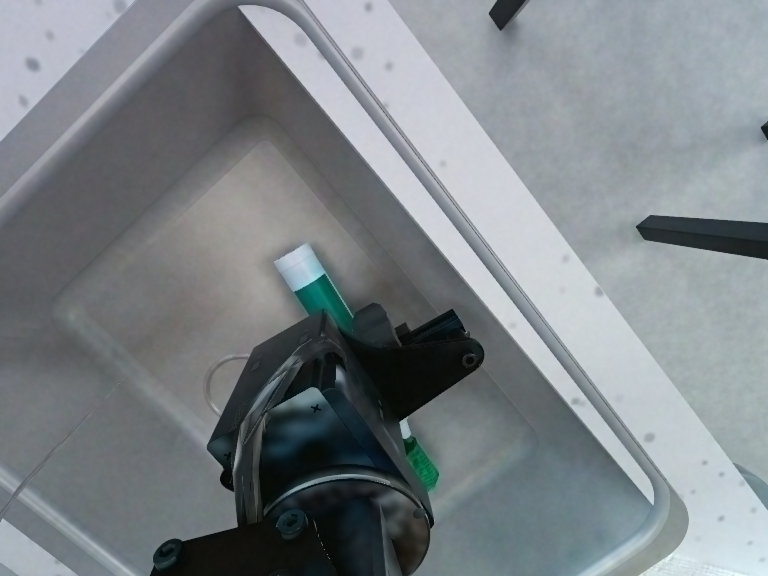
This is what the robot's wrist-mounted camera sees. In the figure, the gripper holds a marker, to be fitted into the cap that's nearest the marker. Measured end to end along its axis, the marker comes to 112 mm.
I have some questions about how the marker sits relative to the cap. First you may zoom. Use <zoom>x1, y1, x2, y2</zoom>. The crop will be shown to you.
<zoom>360, 410, 460, 510</zoom>
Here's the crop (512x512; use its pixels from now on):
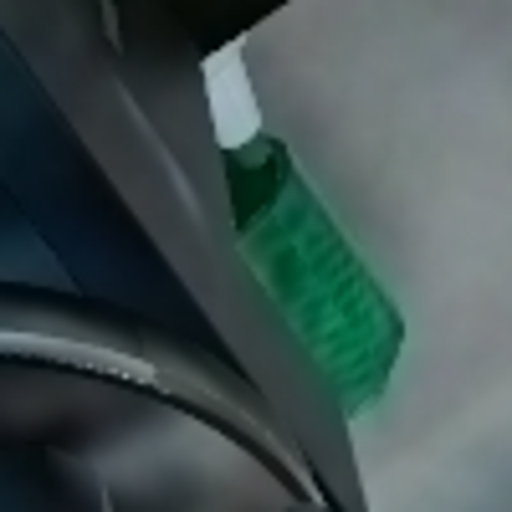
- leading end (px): [256, 158]
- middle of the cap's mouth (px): [218, 194]
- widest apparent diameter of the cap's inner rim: 140 px
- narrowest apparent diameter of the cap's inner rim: 76 px
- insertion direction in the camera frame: [0.53, 0.82, 0.21]
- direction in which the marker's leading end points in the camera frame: [0.50, 0.84, 0.21]
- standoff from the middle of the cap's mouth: 3 mm
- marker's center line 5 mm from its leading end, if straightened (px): [231, 121]
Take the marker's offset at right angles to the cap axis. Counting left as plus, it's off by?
-5 mm
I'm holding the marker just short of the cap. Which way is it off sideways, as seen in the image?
Right.
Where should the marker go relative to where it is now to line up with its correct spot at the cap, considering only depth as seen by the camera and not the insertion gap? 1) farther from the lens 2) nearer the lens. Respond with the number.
1
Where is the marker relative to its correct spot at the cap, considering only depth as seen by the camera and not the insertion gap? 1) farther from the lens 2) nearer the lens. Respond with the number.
2
